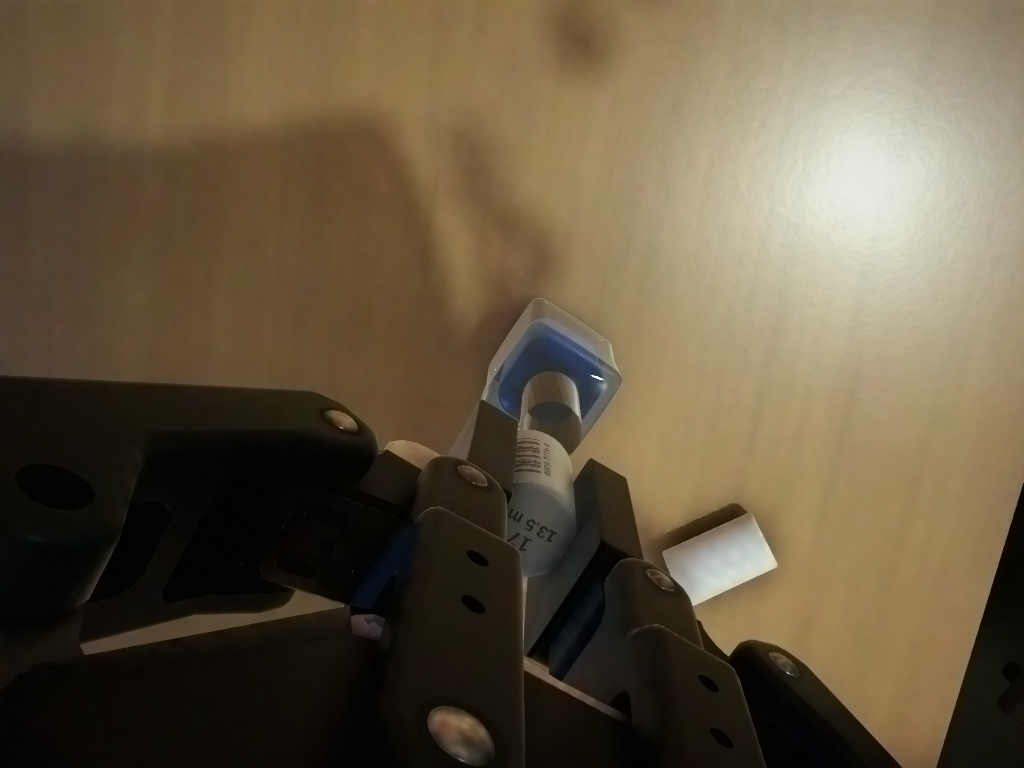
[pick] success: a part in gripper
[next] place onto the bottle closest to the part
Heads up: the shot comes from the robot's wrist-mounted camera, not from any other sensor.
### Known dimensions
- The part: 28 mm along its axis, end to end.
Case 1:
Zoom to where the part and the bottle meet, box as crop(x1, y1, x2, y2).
crop(410, 340, 620, 550)
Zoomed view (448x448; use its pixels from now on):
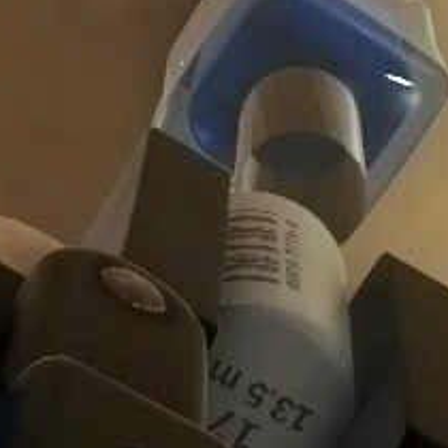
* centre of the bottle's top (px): (300, 194)
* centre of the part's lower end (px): (248, 282)
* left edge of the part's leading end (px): (152, 280)
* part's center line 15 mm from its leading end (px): (247, 346)
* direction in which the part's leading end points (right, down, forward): [0.03, -0.25, 0.97]
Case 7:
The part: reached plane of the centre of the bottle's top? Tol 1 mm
no
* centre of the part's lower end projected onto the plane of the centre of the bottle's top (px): (253, 212)
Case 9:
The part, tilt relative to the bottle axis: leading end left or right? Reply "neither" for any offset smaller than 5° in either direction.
neither
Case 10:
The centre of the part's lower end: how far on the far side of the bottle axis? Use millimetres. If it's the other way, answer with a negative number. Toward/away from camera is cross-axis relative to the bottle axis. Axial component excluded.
2
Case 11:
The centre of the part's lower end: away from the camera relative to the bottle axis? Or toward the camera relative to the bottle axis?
away
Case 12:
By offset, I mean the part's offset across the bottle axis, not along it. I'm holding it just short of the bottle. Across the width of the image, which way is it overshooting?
To the left.
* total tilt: 1.1°
